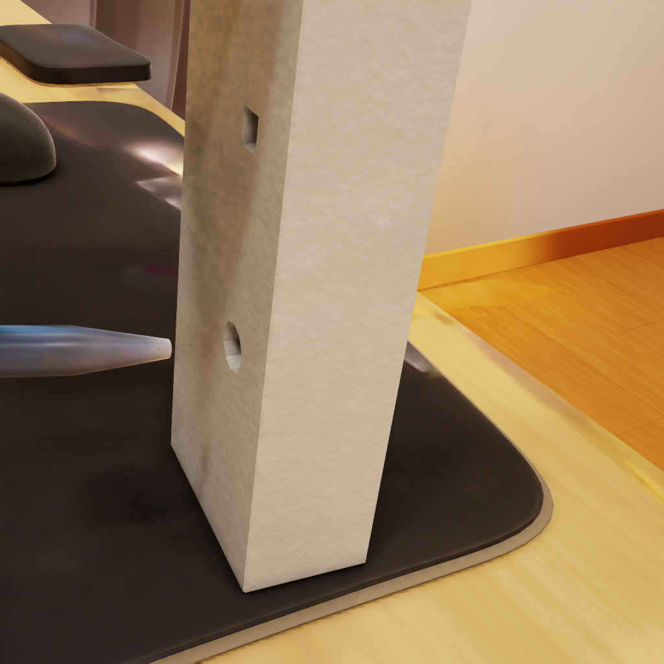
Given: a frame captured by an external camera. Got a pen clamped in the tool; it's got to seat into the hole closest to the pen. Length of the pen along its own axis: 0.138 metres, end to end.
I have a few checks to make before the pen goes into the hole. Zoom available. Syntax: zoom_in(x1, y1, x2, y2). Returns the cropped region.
zoom_in(0, 120, 340, 460)
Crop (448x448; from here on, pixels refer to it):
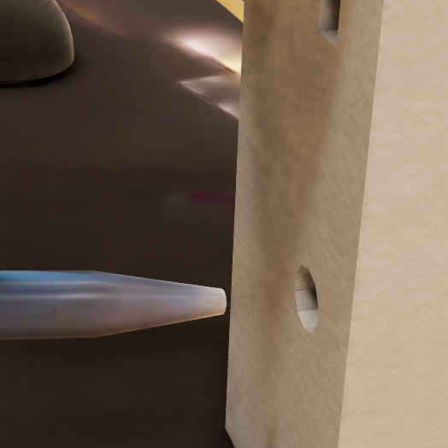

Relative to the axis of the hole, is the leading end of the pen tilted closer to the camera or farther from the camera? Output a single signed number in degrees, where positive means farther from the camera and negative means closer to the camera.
2

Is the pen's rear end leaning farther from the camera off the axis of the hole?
no

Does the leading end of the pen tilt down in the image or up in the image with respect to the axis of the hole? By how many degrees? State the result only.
down, 5°

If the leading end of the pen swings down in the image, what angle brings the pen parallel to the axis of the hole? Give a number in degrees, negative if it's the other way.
-5

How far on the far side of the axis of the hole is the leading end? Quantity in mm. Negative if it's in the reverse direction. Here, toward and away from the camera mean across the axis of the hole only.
2.6

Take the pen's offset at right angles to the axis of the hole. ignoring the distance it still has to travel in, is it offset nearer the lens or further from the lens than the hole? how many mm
further from the lens, 2.6 mm
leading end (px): (222, 301)
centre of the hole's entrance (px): (306, 299)
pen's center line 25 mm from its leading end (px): (57, 305)
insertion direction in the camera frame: [0.90, -0.11, 0.42]
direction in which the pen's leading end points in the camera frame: [0.89, -0.02, 0.45]
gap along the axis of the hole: 12.8 mm
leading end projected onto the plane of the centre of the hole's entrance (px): (300, 291)
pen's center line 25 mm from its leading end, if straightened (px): (57, 321)
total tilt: 6°
